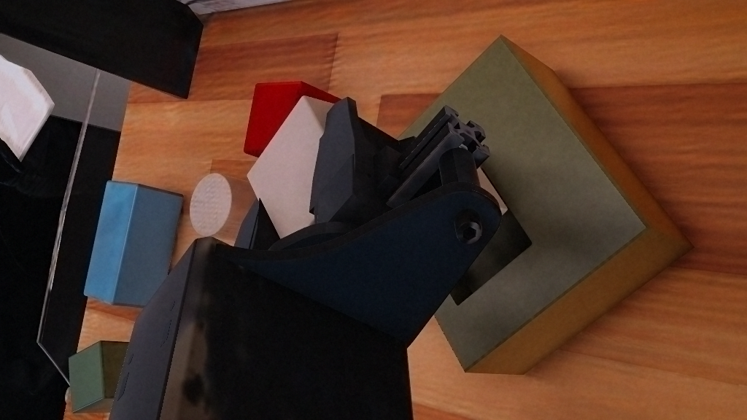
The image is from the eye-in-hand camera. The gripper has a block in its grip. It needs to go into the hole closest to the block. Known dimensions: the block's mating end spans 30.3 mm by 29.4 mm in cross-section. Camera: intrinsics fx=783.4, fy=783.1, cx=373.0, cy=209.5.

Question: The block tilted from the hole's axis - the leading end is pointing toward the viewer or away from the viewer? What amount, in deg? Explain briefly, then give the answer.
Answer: If it were straight, the block would be seen about 35° from end-on
It's seen about 41° from end-on
Its tail end leans 41 - 35 = 6° away from the viewer, so its leading end points toward the viewer
=> Toward, 6°
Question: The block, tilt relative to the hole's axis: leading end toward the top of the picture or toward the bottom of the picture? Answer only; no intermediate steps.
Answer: Up
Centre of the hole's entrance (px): (468, 236)
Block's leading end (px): (453, 206)
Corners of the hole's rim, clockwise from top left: (412, 230), (481, 166), (532, 243), (456, 307)
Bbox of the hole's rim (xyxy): [412, 166, 532, 307]
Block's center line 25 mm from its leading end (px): (396, 197)
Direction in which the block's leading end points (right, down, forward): [0.72, 0.11, 0.68]
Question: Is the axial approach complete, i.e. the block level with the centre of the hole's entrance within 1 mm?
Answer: No
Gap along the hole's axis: 10.1 mm
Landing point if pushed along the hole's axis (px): (471, 212)
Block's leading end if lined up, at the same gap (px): (451, 231)
